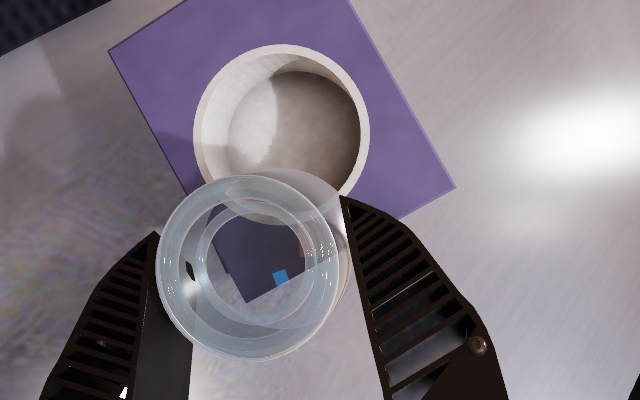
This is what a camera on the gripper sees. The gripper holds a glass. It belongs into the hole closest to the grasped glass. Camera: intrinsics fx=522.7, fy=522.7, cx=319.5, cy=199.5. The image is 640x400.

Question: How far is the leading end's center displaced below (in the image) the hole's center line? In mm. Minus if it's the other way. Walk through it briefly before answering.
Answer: Leading end at (280, 248), hole at (279, 135)
Gap along the axis ≈ 2.9 mm
Pushed straight in, it lands at (282, 247)
Its miss has a component of 112.3 px toward the bottom of the picture
Scale that way ≈ 3.19 px/mm
Offset = 112.3 / 3.19 = 35.2 mm
So: 35.2
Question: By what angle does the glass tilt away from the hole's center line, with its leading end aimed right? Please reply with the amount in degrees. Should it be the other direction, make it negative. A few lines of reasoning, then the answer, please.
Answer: Leading end at (280, 248)
30 mm back along its center line: (257, 262)
If it were straight, that would be at (255, 264)
The difference has a component of 2.1 px right
At about 3.86 px/mm, that's 2.1 / 3.86 = 0.5 mm
Its rear end leans asin(0.5 / 30) = 1° that way, so its leading end points left
So: -1
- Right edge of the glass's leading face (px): (361, 250)
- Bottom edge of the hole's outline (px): (279, 216)
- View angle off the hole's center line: 13°
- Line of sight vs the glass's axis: 13°
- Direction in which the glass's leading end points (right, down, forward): [0.12, -0.02, 0.99]
